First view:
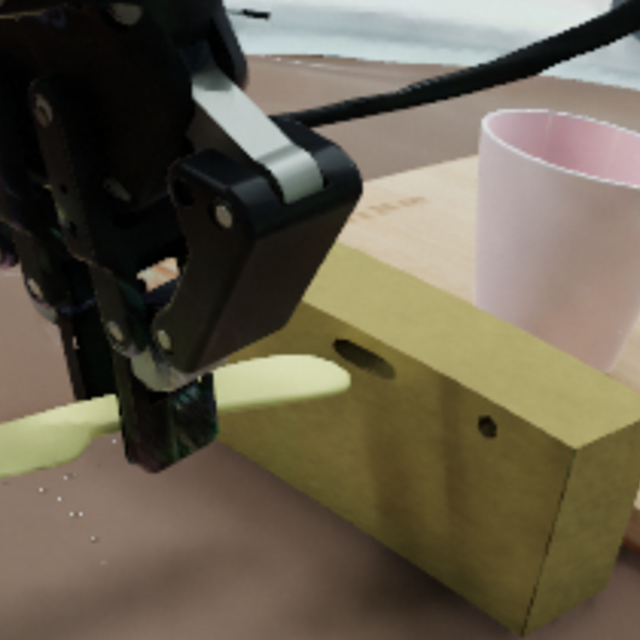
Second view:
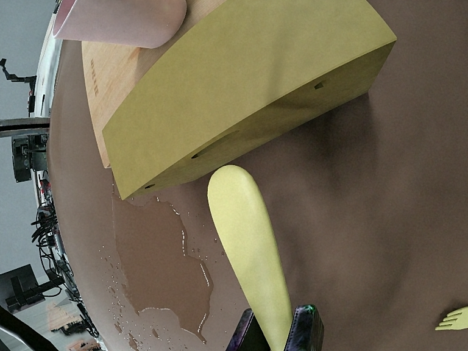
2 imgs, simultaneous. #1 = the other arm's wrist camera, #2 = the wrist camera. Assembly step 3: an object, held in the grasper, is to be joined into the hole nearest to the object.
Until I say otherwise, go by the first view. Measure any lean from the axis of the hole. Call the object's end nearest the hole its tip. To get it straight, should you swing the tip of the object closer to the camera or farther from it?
closer
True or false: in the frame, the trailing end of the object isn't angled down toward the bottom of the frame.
True
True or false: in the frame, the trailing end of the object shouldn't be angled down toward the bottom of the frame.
False
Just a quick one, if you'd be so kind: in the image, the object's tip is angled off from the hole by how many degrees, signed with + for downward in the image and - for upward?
+8°
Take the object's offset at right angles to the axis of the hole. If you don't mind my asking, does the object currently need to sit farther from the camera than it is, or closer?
closer
